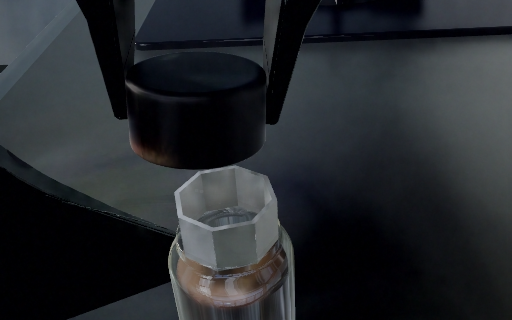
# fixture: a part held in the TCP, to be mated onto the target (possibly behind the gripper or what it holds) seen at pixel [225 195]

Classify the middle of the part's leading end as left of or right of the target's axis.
Left
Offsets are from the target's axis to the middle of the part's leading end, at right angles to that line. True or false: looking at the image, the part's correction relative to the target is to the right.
True
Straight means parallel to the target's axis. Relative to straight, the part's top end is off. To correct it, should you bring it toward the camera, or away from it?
toward
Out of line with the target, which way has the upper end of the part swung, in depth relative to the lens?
Away from the lens
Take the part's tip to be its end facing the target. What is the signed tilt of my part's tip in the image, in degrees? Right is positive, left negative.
-5°
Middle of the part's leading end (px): (198, 137)
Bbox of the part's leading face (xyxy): [130, 111, 265, 170]
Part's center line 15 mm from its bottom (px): (196, 85)
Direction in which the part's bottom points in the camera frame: [-0.02, 0.88, 0.48]
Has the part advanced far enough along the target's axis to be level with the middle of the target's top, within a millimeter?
No
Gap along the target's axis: 21 mm
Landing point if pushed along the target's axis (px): (207, 197)
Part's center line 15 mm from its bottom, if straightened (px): (191, 88)
